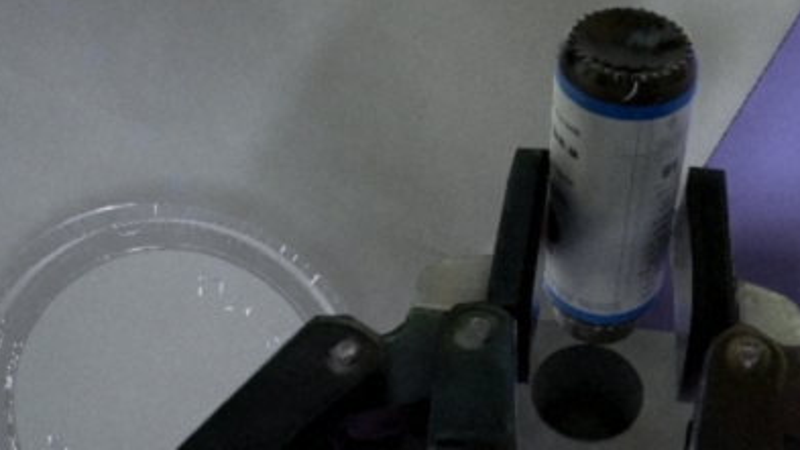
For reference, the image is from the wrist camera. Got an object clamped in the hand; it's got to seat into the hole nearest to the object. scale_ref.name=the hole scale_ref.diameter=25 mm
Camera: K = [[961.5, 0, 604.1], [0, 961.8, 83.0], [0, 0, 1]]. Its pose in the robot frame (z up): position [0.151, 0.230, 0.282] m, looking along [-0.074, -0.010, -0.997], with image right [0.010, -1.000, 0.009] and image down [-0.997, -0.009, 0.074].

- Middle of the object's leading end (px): [598, 308]
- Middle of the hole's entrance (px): [587, 390]
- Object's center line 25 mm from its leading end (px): [607, 227]
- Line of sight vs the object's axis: 38 degrees
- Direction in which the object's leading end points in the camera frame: [-0.08, 0.78, 0.63]
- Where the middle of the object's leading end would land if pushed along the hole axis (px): [589, 376]
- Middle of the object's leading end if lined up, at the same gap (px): [596, 322]

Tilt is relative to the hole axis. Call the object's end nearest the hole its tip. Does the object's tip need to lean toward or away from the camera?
It needs to lean toward the camera.

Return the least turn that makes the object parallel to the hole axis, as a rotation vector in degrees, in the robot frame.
[0, 2, 0]

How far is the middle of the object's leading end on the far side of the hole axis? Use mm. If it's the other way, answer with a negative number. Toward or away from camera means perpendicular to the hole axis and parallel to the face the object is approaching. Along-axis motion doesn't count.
4

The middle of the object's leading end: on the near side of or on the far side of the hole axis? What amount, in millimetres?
4 mm to the far side

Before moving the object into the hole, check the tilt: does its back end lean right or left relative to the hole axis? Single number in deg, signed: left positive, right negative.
0

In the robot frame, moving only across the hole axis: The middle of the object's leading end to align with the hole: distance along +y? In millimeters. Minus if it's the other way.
0
